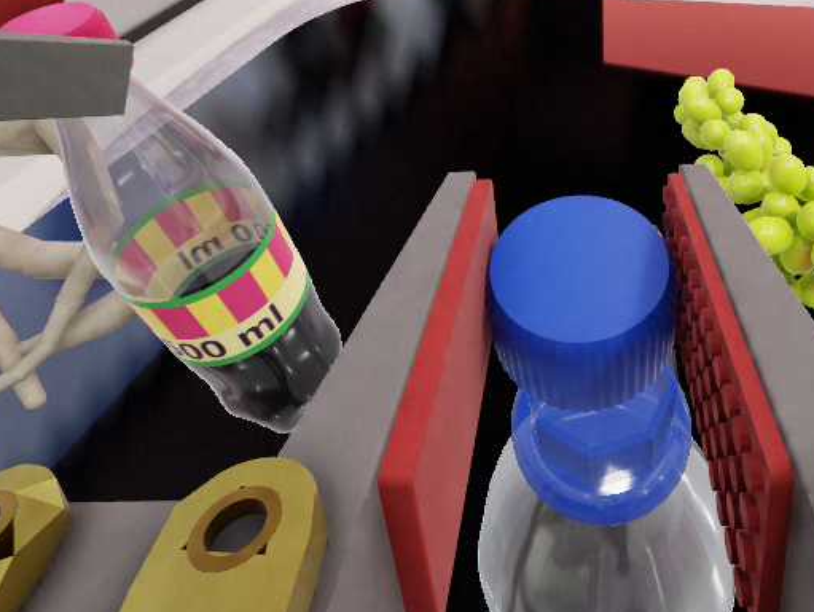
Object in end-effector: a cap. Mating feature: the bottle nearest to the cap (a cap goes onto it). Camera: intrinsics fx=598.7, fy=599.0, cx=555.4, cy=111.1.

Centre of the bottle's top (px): (598, 374)
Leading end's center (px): (583, 320)
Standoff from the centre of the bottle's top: 3 mm
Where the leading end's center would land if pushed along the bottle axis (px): (583, 330)
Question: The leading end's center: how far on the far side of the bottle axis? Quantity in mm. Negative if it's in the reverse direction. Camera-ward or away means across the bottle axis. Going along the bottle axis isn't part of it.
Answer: 8
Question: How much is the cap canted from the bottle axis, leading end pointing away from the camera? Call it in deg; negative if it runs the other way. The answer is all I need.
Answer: -1
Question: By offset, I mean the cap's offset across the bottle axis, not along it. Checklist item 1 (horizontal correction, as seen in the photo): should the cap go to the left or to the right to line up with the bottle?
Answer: Right
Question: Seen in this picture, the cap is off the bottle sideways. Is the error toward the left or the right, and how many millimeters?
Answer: Toward the left, 2 mm
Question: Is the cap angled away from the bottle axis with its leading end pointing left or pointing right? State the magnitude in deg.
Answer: Right, 1 degree
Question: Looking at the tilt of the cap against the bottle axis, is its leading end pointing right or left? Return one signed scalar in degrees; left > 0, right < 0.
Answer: -1
